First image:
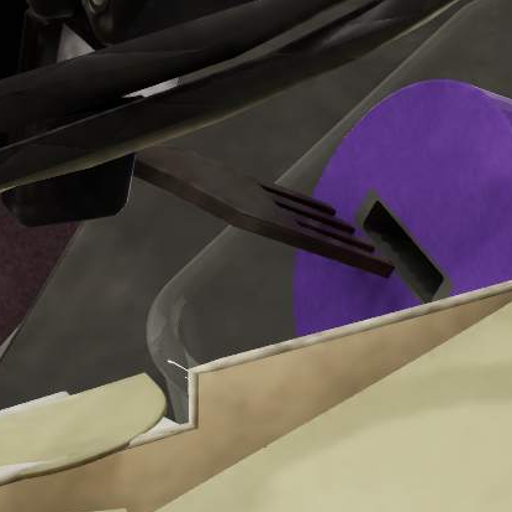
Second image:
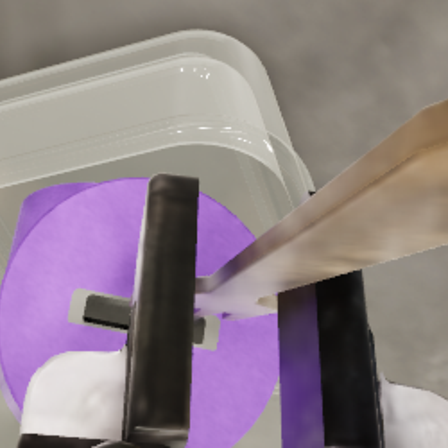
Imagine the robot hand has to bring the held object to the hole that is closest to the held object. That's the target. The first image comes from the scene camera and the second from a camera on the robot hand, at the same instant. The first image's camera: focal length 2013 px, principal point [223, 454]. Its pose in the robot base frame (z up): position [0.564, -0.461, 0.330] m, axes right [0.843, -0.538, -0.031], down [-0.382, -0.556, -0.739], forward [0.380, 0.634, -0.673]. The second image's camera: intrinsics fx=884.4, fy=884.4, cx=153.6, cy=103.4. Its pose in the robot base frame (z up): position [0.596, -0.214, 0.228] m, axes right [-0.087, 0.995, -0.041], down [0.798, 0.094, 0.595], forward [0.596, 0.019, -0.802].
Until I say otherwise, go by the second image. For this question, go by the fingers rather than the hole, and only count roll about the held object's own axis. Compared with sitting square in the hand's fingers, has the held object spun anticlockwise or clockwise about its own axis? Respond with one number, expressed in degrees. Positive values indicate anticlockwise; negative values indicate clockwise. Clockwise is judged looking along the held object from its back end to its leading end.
-1

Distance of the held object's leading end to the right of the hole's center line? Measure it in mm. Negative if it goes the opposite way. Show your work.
Leading end at [182, 307], hole at [145, 319]
Gap along the axis ≈ 4.6 mm
Pushed straight in, it lands at [178, 310]
Its miss has a component of 33.2 px to the right
Scale that way ≈ 4.18 px/mm
Offset = 33.2 / 4.18 = 7.9 mm
=> 7.9

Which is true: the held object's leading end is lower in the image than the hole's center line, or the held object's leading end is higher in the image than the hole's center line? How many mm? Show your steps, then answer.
Leading end at [182, 307], hole at [145, 319]
Gap along the axis ≈ 4.6 mm
Pushed straight in, it lands at [178, 310]
Its miss has a component of 9.9 px toward the top of the picture
Scale that way ≈ 4.35 px/mm
Offset = 9.9 / 4.35 = 2.3 mm
=> Higher, 2.3 mm

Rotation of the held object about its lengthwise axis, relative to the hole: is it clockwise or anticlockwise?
Anticlockwise

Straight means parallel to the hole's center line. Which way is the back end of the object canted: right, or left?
It's canted left.

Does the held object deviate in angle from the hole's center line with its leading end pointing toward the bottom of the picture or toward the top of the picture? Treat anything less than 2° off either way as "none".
Up

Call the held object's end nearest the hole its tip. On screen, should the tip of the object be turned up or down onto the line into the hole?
down
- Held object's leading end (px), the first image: [358, 241]
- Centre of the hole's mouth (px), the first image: [401, 251]
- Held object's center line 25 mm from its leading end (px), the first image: [269, 209]
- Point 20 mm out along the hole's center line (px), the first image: [323, 229]
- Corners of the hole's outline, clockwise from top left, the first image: [377, 198], [444, 278], [427, 306], [361, 226]
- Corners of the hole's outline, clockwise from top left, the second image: [87, 293], [206, 317], [202, 345], [82, 321]
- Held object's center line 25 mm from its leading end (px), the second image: [198, 300]
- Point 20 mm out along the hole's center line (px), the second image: [162, 308]
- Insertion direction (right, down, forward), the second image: [-0.19, 0.34, 0.92]
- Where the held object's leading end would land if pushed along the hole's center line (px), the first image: [375, 245]

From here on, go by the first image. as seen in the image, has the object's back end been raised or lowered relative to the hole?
it's been raised.

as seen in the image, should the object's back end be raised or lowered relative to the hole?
it should be lowered.
